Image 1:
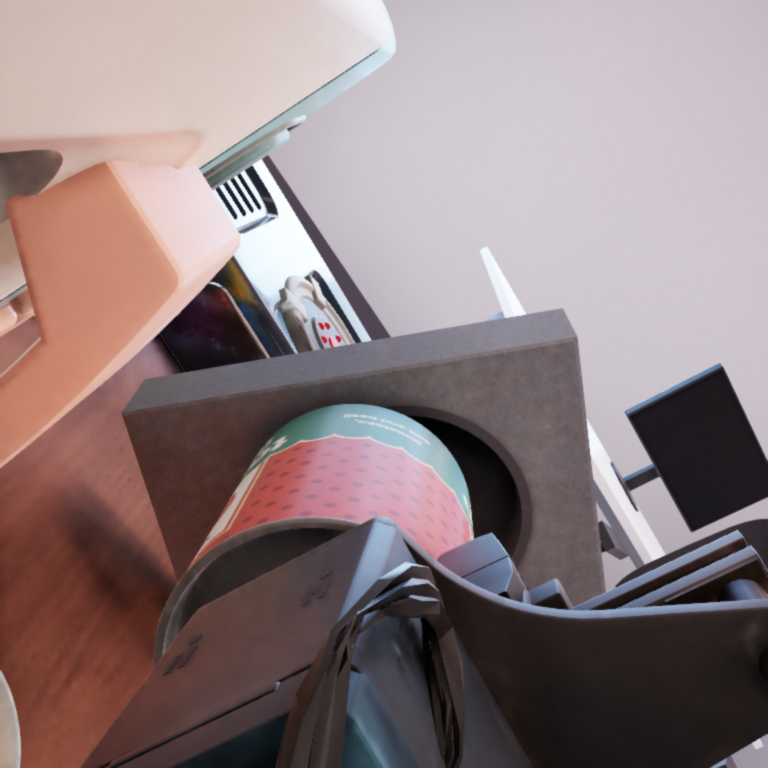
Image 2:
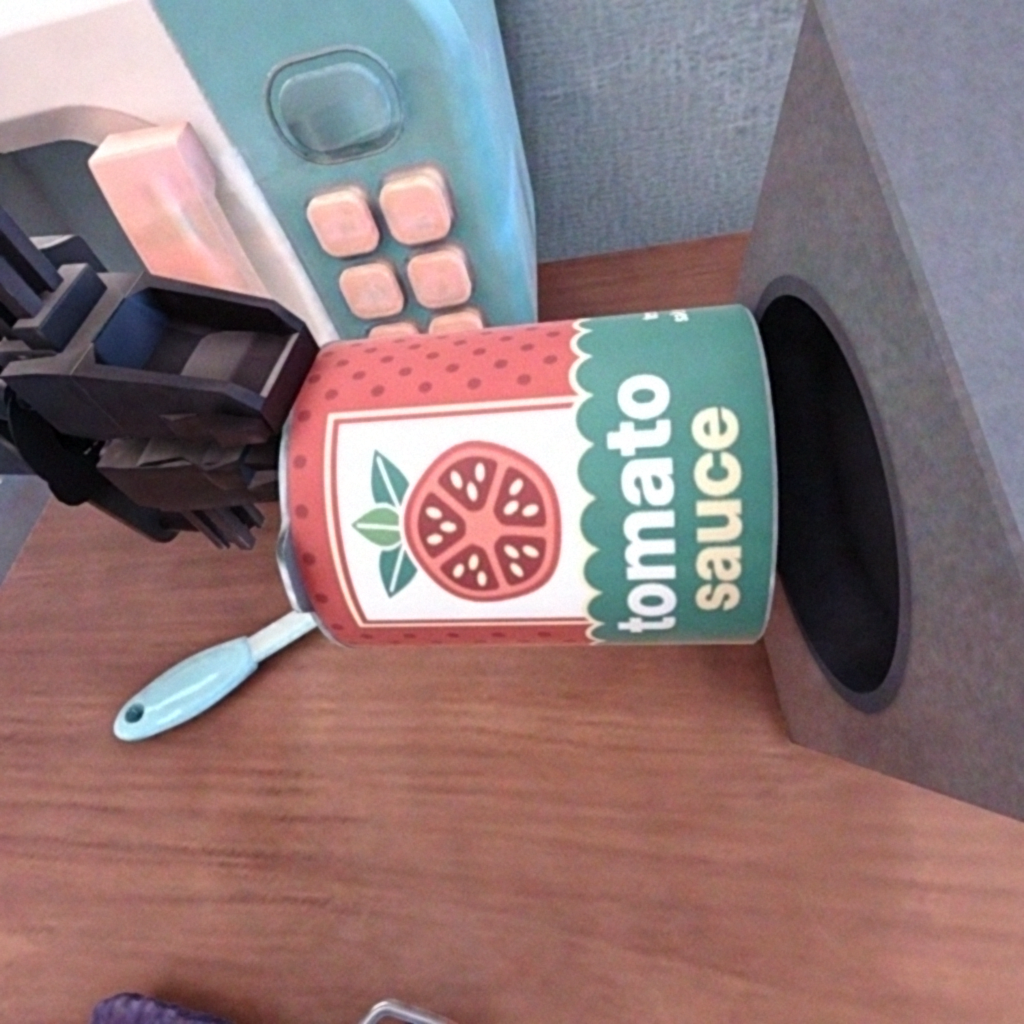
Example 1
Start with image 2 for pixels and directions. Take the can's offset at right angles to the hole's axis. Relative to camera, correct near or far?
Near

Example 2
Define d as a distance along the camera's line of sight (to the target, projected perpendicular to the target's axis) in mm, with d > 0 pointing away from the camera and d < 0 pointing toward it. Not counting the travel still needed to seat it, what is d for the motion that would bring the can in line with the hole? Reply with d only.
-14.4

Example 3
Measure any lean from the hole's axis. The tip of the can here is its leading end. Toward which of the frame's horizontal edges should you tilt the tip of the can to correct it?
Toward the top edge

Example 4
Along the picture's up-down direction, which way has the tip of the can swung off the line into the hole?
Downward

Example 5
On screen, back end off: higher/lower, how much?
Higher, 8°

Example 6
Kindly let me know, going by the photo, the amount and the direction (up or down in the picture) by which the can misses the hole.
Up, 5.6 mm

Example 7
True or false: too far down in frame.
False

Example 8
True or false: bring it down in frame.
True

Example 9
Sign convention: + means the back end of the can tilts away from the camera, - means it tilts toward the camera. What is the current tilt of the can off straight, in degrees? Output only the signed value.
+3

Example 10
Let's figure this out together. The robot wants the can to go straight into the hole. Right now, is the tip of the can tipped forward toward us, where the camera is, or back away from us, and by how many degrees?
Forward toward us, 3 degrees.
